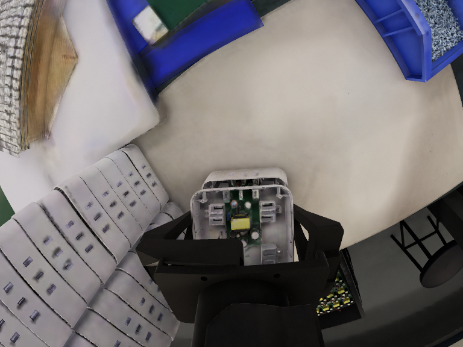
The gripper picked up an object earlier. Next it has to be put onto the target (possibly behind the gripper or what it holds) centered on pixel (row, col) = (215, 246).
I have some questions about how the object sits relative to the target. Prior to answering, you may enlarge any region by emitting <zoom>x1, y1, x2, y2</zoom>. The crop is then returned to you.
<zoom>150, 130, 330, 310</zoom>
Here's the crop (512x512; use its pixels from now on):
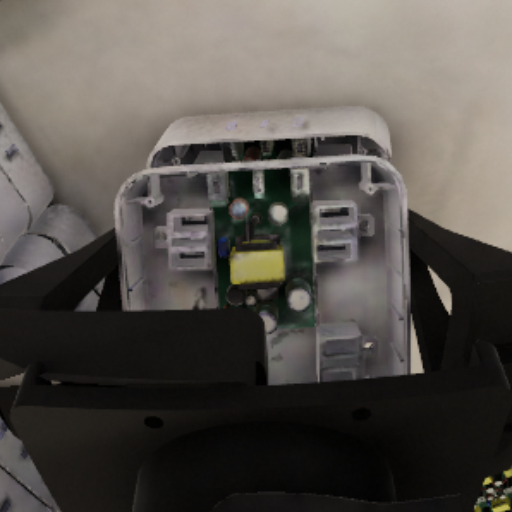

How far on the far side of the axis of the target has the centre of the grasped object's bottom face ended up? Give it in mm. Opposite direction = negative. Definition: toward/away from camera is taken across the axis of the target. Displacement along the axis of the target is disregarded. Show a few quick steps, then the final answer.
Leading end at (267, 291), target at (275, 243)
Gap along the axis ≈ 29.9 mm
Pushed straight on, it lands at (277, 243)
Its miss has a component of 0.8 px to the near side
Scale that way ≈ 2.03 px/mm
Offset = 0.8 / 2.03 = 0.4 mm
Answer: -0.4

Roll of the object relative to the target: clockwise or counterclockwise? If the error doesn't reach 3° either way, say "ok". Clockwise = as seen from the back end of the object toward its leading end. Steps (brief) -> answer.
Across its leading end, its midline runs from (139, 295) to (396, 281)
Matched to the target, that would run from (139, 299) to (396, 278)
So it's rolled about 2° clockwise
Answer: ok

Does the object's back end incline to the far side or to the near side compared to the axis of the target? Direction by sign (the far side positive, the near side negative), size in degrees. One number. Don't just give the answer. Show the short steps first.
If it were straight, the object would be seen about 41° from end-on
It's seen about 14° from end-on
Its back end leans 41 - 14 = 27° to the near side, so its leading end points to the far side
Answer: -27

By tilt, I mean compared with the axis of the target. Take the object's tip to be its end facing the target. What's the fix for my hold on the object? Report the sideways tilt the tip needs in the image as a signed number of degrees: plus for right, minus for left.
2°

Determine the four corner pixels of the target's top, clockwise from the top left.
(138, 142), (391, 127), (396, 328), (185, 328)

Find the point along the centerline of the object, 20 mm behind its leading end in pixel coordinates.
(266, 305)

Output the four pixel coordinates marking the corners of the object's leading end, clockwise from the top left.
(129, 168), (390, 151), (397, 400), (150, 411)

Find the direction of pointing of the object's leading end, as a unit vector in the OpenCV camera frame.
[0.07, 0.03, 1.00]

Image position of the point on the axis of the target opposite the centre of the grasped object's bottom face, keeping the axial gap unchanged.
(264, 291)

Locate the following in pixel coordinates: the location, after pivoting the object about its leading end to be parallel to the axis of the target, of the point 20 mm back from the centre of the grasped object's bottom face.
(258, 328)
